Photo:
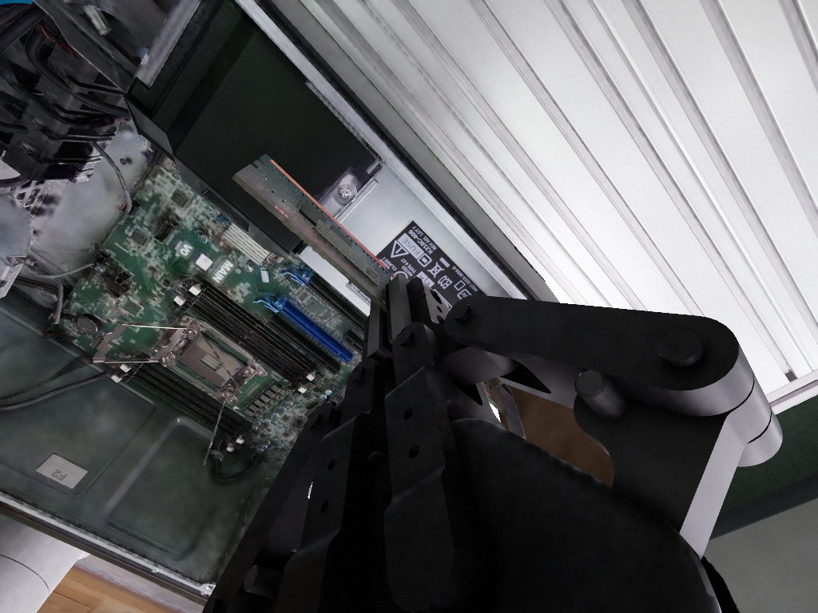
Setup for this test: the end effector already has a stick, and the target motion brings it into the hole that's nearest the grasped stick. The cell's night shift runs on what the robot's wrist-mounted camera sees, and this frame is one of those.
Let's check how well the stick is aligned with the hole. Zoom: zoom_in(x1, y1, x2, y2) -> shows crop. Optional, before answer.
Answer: zoom_in(280, 170, 610, 500)
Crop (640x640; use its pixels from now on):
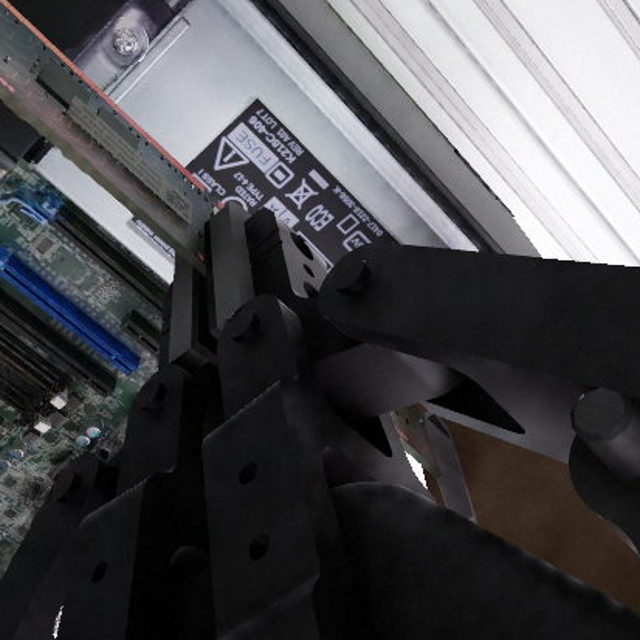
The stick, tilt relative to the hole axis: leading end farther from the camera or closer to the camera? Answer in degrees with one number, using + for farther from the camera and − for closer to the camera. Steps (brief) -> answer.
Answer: If it were straight, the stick would be seen about 53° from end-on
It's seen about 47° from end-on
Its rear end leans 53 - 47 = 6° closer to the camera, so its leading end points farther from the camera
So: 6
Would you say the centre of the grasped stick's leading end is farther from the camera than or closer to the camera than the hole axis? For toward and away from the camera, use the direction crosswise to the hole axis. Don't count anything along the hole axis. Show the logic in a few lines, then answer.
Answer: Leading end at (422, 426), hole at (445, 463)
Gap along the axis ≈ 3.1 mm
Pushed straight in, it lands at (430, 433)
Its miss has a component of 31.5 px farther from the camera
Scale that way ≈ 2.89 px/mm
Offset = 31.5 / 2.89 = 10.9 mm
So: farther
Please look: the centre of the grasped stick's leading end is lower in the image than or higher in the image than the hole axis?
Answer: higher
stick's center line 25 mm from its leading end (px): (357, 367)
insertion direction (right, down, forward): [0.70, 0.64, 0.32]
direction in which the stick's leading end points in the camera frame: [0.67, 0.61, 0.42]
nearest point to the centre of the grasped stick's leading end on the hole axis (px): (437, 456)
